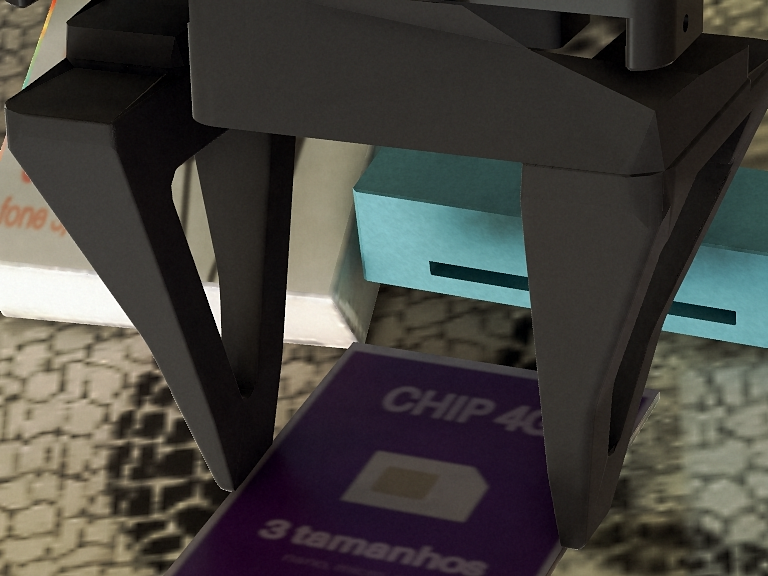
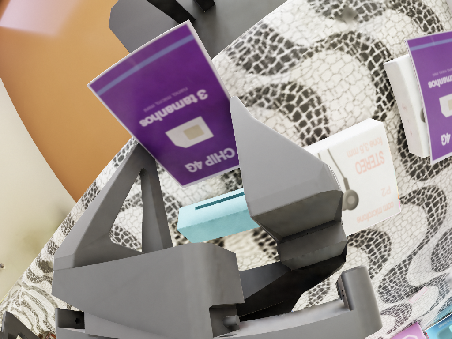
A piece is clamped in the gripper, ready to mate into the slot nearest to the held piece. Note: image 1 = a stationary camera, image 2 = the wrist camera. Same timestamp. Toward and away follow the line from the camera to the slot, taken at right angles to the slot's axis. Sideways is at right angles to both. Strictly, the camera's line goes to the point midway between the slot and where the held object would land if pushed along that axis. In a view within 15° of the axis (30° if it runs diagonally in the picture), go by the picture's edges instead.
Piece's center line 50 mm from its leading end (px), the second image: [179, 117]
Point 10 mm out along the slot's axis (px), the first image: [560, 325]
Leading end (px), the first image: [503, 369]
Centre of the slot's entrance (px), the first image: [579, 292]
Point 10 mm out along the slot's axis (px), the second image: [223, 189]
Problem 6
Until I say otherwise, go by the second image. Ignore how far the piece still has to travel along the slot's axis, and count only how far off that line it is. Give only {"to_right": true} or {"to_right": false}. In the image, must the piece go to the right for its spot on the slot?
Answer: {"to_right": false}
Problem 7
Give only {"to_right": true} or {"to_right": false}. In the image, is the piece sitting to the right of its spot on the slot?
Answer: {"to_right": true}
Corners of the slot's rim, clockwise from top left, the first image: [429, 260], [735, 311], [736, 325], [430, 274]
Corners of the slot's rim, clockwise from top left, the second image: [195, 207], [267, 184], [268, 187], [194, 210]
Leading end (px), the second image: [220, 173]
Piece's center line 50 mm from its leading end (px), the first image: [390, 528]
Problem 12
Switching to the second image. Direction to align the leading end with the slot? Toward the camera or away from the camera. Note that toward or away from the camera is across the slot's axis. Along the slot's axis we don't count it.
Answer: Away
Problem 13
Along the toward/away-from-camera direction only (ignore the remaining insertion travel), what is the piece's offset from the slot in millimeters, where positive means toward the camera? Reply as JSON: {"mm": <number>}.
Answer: {"mm": 2.6}
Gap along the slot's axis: 25.8 mm
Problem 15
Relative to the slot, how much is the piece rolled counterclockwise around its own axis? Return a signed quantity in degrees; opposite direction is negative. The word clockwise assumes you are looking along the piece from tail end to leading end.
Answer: 1
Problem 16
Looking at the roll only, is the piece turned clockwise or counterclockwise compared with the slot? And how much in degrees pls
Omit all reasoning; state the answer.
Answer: Counterclockwise, 1 degree
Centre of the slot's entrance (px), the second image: [229, 197]
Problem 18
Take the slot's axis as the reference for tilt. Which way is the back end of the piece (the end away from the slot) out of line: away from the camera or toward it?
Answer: Toward it
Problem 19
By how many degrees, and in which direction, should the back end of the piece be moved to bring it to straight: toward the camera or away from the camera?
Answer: 6°, away from the camera
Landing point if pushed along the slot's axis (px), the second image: [235, 196]
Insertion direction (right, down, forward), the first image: [0.39, -0.57, 0.72]
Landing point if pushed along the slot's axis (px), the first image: [554, 284]
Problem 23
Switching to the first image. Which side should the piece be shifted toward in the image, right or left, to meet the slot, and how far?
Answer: Right, 4.6 mm
